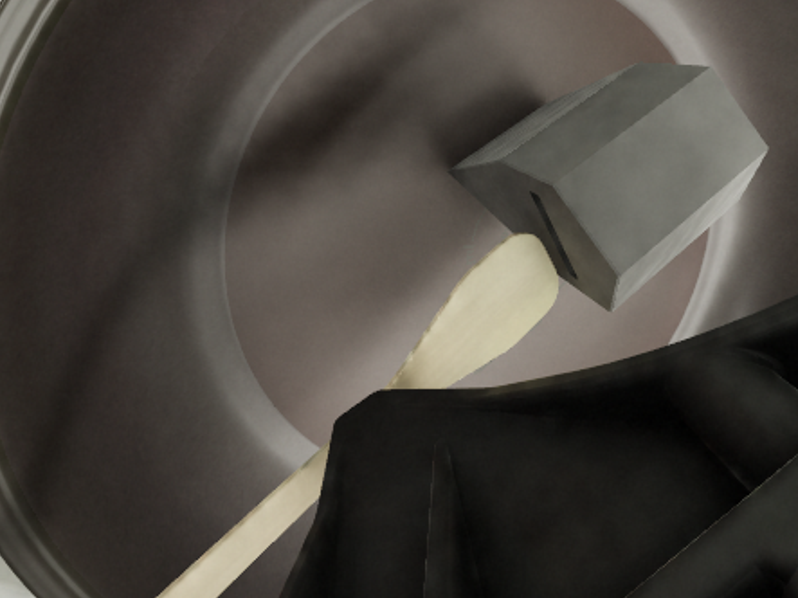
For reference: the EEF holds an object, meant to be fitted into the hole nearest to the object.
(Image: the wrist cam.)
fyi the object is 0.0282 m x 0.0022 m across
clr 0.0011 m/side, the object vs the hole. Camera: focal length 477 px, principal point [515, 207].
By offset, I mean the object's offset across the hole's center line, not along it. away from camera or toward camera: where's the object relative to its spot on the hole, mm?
away from camera, 10 mm
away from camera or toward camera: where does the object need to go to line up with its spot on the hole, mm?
toward camera, 10 mm
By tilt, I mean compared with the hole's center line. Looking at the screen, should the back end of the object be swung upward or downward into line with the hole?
upward
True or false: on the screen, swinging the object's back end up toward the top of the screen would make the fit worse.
False
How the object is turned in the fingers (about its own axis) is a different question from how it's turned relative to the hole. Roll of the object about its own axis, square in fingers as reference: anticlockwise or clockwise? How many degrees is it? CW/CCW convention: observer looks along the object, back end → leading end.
6° clockwise
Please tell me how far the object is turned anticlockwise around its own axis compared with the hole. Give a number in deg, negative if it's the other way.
1
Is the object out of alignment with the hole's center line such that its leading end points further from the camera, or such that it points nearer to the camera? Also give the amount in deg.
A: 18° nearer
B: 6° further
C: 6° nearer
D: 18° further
B
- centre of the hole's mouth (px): [555, 237]
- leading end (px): [548, 257]
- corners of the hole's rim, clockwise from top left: [528, 190], [538, 194], [579, 281], [569, 274]
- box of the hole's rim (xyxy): [528, 190, 579, 281]
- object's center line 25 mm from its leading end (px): [482, 318]
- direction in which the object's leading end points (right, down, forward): [0.71, -0.60, 0.37]
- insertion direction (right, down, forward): [0.77, -0.58, 0.26]
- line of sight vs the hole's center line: 73°
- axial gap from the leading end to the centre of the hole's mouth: 2 mm
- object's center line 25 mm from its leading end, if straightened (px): [477, 314]
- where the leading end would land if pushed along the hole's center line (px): [554, 252]
